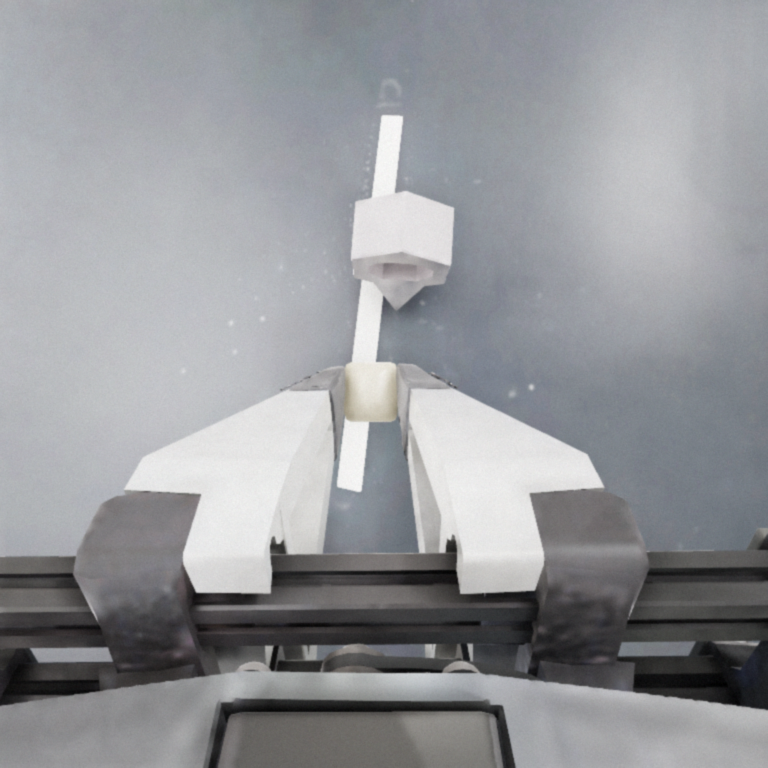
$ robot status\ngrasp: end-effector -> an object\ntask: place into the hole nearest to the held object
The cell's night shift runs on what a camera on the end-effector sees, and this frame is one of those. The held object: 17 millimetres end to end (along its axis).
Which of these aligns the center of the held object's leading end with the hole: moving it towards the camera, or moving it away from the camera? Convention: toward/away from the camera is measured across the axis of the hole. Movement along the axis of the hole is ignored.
Towards
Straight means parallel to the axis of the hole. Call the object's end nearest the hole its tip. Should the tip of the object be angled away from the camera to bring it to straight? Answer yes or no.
no
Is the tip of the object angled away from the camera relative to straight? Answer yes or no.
yes
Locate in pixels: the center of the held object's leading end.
(370, 363)
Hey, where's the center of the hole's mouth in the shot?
(400, 272)
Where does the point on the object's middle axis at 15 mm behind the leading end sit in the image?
(370, 413)
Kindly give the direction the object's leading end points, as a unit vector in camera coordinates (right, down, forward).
[-0.01, -0.98, 0.20]
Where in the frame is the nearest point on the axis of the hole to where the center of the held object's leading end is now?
(393, 364)
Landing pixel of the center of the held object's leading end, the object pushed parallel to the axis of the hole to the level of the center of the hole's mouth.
(377, 272)
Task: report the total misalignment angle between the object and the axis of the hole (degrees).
5.2°
